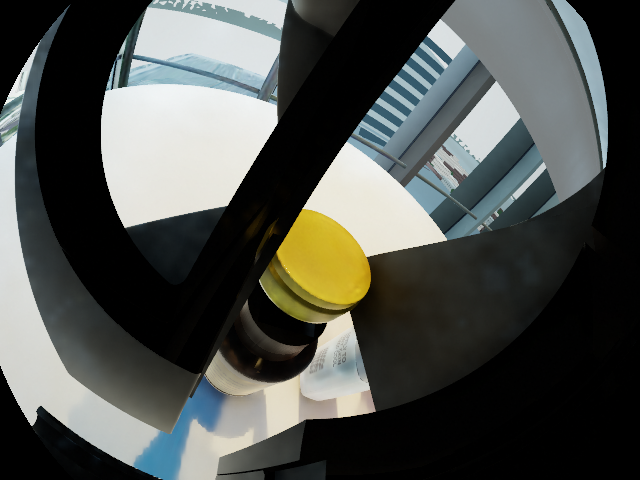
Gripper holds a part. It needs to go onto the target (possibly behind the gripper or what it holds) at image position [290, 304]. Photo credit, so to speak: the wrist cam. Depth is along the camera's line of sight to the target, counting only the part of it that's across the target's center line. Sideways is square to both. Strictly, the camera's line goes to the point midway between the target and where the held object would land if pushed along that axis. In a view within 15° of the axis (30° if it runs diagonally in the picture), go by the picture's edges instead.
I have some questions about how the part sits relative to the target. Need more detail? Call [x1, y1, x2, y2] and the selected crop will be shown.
[180, 200, 400, 420]
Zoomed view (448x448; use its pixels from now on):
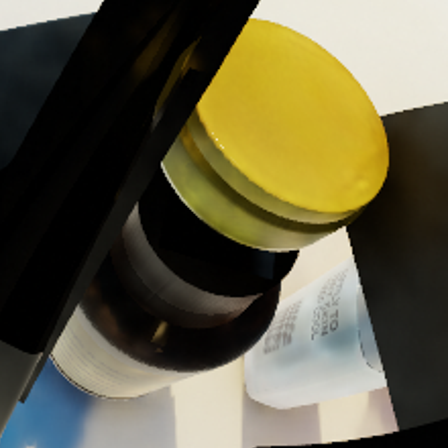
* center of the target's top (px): [224, 212]
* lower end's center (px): [257, 147]
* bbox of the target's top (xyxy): [136, 138, 302, 297]
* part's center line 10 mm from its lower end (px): [286, 117]
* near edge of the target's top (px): [172, 273]
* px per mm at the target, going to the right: 5.6
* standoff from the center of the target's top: 0.0073 m
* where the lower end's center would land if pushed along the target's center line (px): [240, 168]
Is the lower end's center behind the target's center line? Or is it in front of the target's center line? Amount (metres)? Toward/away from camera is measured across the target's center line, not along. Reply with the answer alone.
behind, 0.0106 m
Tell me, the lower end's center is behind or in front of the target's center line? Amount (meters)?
behind, 0.0106 m
